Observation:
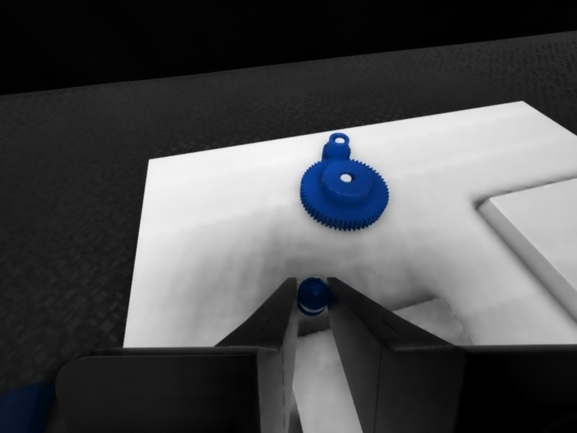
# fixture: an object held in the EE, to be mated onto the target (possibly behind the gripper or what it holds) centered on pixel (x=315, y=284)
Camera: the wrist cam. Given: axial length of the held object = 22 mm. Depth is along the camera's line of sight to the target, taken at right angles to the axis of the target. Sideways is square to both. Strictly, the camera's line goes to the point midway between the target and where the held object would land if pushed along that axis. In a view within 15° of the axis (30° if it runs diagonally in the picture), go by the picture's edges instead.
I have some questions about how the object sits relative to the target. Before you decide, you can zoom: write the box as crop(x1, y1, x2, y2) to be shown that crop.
crop(260, 250, 360, 350)
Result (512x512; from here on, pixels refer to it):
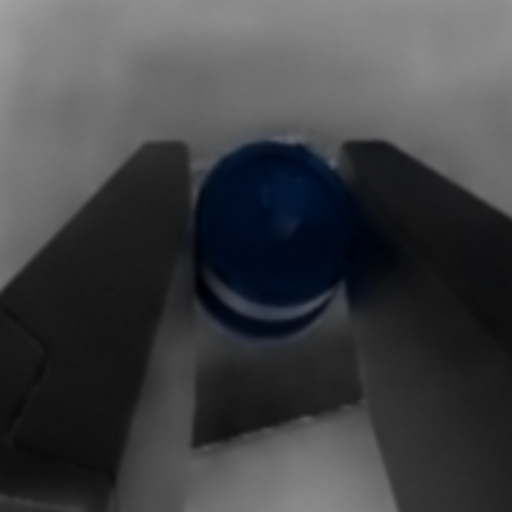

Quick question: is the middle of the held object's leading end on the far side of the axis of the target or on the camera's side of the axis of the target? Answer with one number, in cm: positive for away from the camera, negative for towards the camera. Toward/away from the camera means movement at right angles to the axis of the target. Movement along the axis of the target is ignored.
-0.91

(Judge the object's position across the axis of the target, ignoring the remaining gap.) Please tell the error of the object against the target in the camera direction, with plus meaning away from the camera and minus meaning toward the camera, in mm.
-9.1 mm
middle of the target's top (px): (286, 178)
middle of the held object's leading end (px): (259, 261)
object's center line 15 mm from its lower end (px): (276, 220)
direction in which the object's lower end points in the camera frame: [-0.01, 0.54, 0.84]
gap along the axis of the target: 0.23 cm
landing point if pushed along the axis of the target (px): (257, 267)
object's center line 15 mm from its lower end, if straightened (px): (274, 215)
